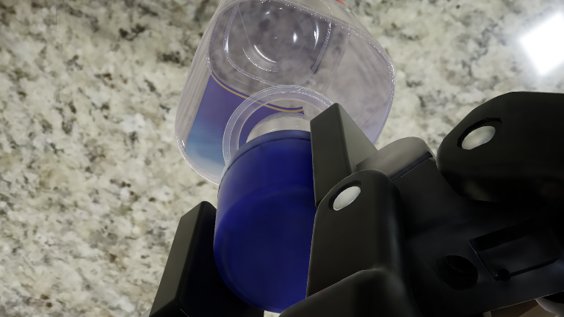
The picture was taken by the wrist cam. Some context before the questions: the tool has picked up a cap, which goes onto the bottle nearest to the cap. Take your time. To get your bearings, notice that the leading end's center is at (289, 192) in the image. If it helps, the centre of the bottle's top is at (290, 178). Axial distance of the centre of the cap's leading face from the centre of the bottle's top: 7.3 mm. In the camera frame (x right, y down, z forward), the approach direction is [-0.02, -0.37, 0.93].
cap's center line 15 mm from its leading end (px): (292, 232)
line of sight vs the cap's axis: 31.2 degrees
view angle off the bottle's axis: 23.9 degrees
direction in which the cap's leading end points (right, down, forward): [-0.03, -0.47, 0.88]
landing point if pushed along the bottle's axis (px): (288, 179)
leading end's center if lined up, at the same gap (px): (291, 191)
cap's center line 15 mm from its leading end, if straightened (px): (292, 225)

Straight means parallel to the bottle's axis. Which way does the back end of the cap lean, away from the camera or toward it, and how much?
Away from the camera, 6.0 degrees.

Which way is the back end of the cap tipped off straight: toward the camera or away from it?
The back end is tipped away from the camera.

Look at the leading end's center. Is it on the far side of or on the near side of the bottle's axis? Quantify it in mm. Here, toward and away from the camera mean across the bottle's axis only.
far side, 0.2 mm
